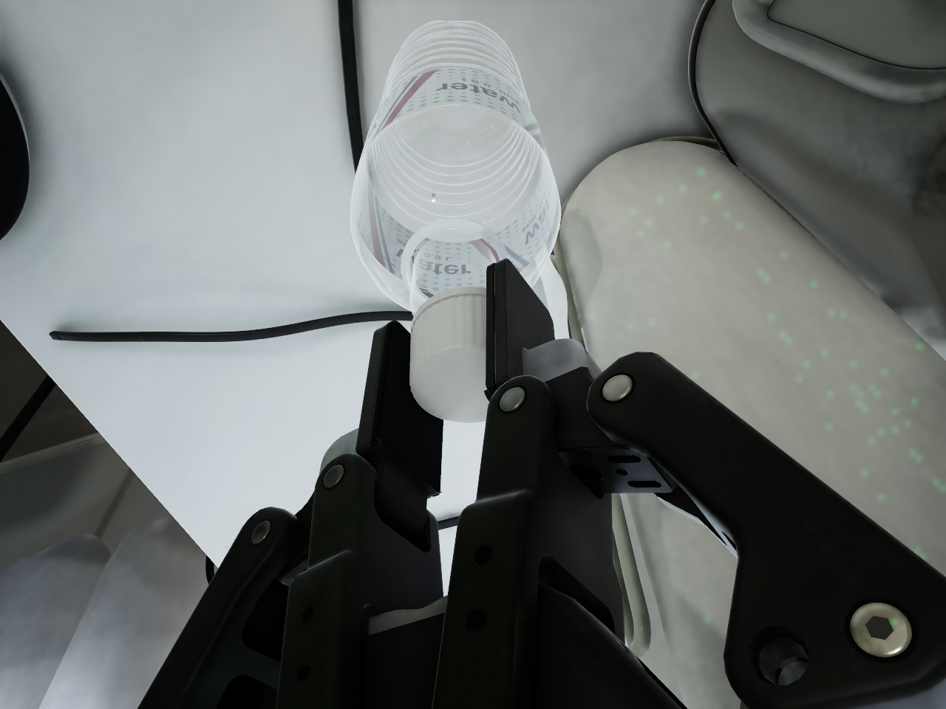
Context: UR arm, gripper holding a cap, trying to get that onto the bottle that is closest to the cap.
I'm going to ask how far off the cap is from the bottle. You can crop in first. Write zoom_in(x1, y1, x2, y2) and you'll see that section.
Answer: zoom_in(360, 200, 590, 430)
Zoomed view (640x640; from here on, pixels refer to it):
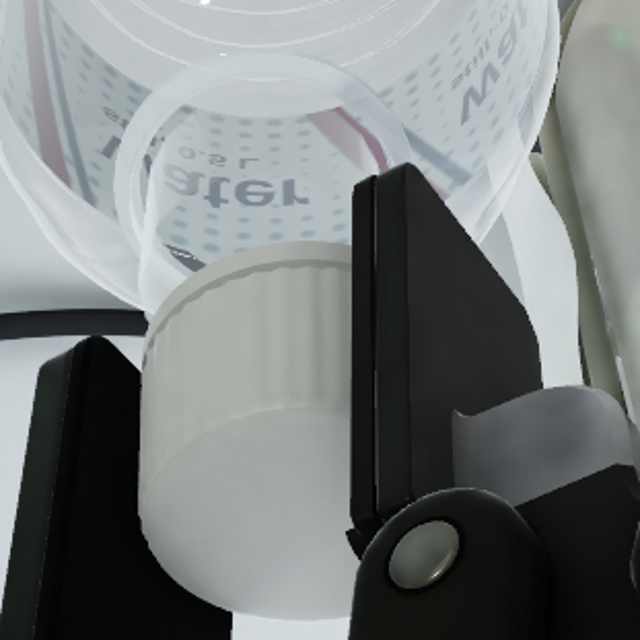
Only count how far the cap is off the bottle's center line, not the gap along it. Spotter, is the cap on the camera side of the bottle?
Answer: No
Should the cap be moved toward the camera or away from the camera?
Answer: toward the camera
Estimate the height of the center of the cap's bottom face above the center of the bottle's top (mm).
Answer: 8.7 mm
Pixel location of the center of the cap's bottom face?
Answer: (304, 362)
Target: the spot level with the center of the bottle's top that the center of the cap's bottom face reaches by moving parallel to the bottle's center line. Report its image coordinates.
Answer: (302, 308)
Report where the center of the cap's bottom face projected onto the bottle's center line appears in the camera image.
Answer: (263, 339)
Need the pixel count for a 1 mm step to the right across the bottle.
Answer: 11.4
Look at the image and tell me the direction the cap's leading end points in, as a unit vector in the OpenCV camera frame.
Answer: [-0.03, -0.73, 0.69]
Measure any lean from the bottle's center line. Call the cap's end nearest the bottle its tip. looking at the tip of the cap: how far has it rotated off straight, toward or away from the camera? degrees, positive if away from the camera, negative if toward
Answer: -10.8°
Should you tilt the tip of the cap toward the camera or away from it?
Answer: away
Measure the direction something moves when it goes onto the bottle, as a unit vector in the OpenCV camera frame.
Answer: [-0.02, -0.59, 0.81]
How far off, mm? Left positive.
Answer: -3.4 mm
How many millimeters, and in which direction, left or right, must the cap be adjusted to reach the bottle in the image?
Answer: 3.4 mm, left
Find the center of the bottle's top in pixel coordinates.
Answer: (263, 285)
